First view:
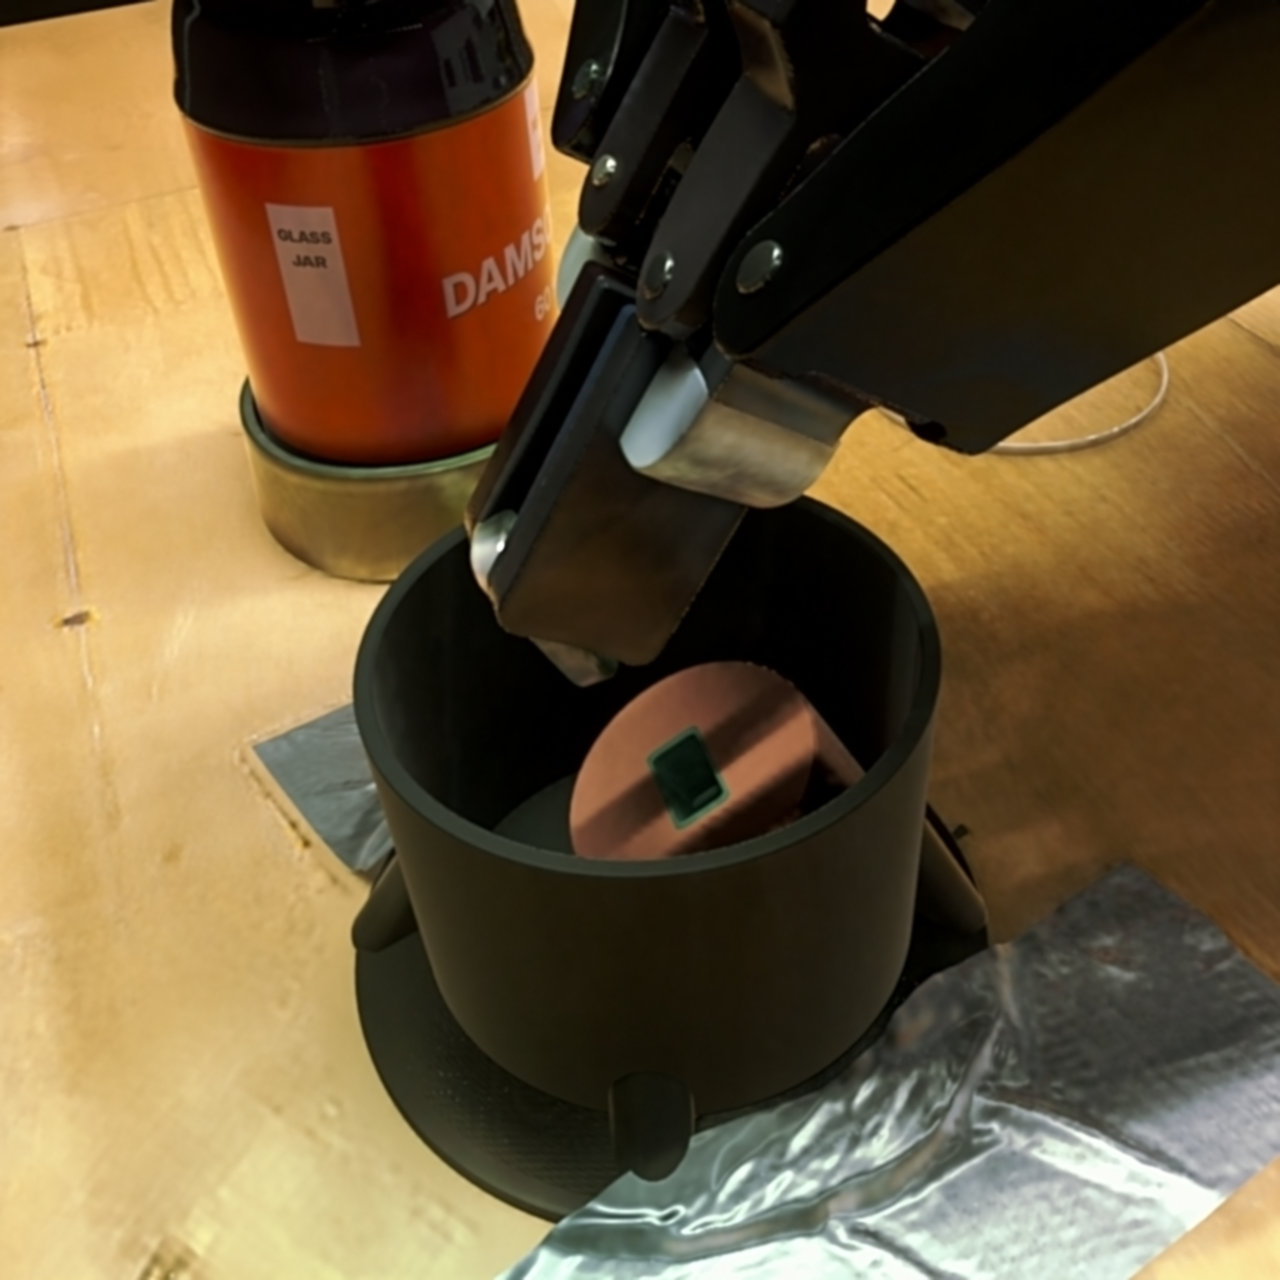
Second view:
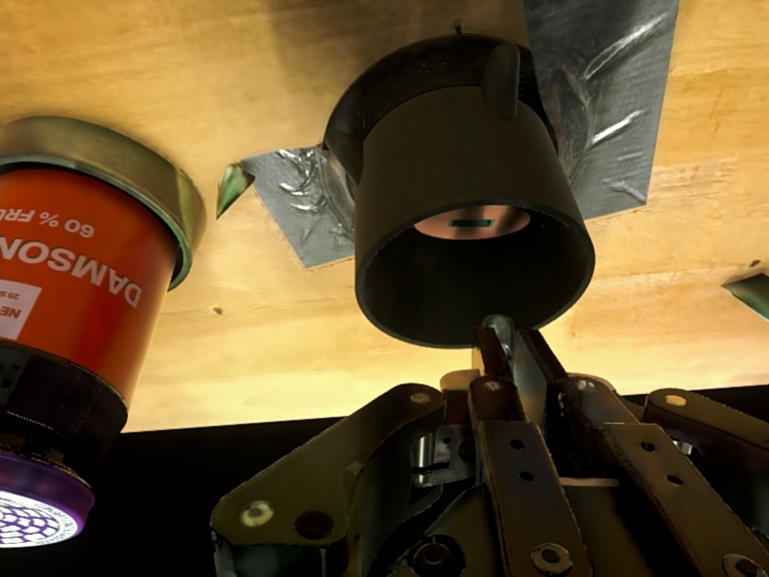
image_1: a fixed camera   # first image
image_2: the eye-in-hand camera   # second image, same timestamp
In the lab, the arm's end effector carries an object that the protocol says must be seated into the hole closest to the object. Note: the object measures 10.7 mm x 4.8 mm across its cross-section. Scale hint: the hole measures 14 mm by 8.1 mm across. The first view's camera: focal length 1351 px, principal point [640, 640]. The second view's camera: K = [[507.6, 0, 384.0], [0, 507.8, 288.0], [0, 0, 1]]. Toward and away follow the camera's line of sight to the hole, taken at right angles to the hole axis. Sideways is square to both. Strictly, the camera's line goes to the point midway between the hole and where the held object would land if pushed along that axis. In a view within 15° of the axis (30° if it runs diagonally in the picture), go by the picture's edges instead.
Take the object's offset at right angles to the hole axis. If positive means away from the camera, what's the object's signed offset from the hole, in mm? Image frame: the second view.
-3 mm
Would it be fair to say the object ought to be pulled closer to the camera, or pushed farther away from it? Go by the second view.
pushed
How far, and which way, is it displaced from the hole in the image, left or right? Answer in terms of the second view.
8 mm right
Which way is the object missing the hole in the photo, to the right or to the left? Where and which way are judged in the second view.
It's missing it to the right.
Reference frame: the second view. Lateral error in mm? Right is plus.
8 mm
